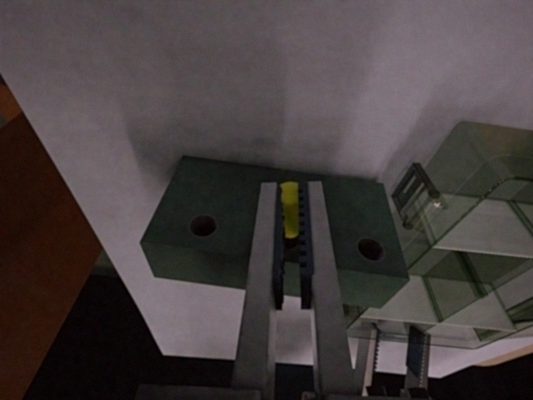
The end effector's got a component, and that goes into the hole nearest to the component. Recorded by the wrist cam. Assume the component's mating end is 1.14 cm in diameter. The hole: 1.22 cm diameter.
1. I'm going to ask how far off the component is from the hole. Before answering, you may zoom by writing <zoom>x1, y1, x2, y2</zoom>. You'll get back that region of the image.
<zoom>240, 180, 340, 280</zoom>
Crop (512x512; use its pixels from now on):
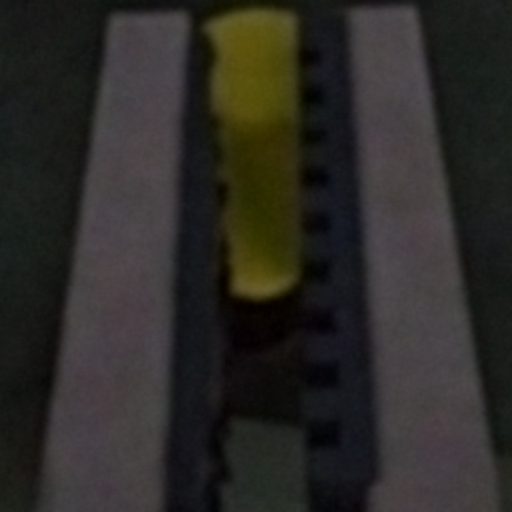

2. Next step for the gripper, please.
Tilt the component's back end 8° right and 2° closer to the camera, pivoting on its leading end. Shift the component 0.6 mm left. Then slide it straight in.

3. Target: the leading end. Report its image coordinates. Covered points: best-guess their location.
(255, 268)

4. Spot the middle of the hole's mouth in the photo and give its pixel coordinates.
(241, 293)

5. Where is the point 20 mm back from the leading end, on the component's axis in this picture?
(261, 102)

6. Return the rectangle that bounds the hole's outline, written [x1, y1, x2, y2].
[174, 239, 308, 352]

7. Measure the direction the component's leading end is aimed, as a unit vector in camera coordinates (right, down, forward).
[0.03, 0.73, 0.68]

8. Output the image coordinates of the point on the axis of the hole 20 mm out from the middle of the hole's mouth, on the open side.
(279, 149)

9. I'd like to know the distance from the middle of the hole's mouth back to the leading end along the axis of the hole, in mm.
3.8 mm

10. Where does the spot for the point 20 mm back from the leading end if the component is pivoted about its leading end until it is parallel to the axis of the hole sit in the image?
(296, 117)

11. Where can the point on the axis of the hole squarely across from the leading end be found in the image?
(247, 269)

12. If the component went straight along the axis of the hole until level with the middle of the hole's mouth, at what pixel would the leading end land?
(248, 293)
